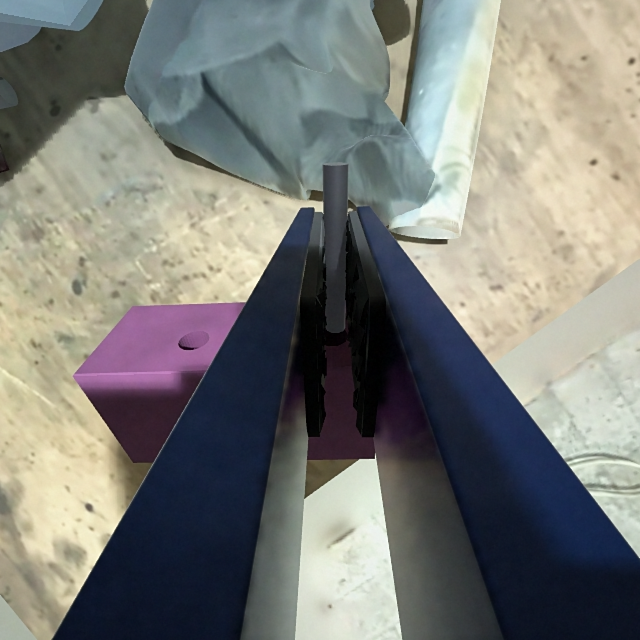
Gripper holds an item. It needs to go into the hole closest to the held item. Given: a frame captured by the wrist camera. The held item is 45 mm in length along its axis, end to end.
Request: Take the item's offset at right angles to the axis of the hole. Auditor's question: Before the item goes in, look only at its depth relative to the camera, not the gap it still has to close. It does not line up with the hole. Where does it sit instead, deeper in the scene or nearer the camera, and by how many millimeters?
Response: Deeper in the scene, 3.2 mm
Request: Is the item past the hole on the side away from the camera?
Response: Yes
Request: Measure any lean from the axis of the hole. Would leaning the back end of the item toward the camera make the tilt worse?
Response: No
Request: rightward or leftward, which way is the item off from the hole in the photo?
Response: rightward
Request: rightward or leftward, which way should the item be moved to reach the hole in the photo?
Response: leftward
